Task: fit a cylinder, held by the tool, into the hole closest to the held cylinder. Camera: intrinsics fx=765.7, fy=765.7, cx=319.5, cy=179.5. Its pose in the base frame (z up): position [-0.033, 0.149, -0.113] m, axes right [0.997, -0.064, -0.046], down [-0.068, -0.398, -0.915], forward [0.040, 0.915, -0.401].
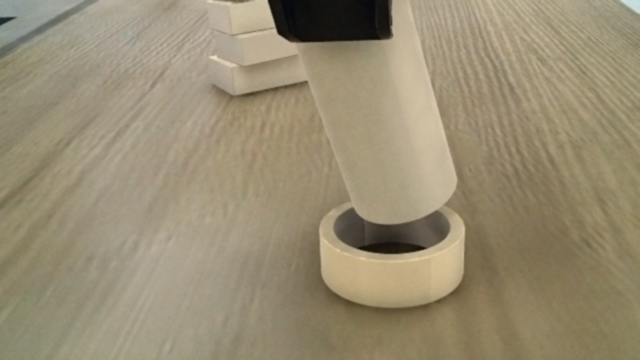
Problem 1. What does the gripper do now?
Swing the cylinder's rear end 15 deg right and 11 deg away from the camera, pivoting on its leading end. Shift the cylinder 3.7 mm left and 2.2 mm away from the camera. Then push it straight in.
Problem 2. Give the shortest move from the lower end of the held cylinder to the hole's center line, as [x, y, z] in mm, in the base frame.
[-3.3, 2.8, 0.0]
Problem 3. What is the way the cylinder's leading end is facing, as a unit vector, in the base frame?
[0.27, 0.14, -0.95]
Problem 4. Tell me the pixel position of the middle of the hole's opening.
[391, 224]
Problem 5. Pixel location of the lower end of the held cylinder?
[404, 191]
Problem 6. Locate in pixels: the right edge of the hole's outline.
[450, 224]
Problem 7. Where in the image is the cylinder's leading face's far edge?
[401, 162]
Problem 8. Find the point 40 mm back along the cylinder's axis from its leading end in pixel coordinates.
[363, 62]
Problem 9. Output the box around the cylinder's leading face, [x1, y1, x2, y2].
[353, 159, 457, 225]
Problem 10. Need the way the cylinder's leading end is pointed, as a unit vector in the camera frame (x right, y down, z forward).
[0.31, 0.80, 0.52]
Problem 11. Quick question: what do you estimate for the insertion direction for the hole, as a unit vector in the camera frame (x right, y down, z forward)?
[0.05, 0.91, 0.40]
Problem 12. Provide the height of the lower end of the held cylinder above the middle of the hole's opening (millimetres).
11.6 mm
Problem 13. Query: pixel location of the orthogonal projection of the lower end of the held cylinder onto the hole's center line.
[391, 187]
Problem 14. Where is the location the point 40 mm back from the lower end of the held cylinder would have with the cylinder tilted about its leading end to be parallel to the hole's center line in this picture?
[404, 46]
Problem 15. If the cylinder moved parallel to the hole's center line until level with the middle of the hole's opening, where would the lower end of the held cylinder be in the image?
[404, 228]
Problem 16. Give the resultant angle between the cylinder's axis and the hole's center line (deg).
18 deg
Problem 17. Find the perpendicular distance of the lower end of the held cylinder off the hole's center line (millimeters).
4.3 mm
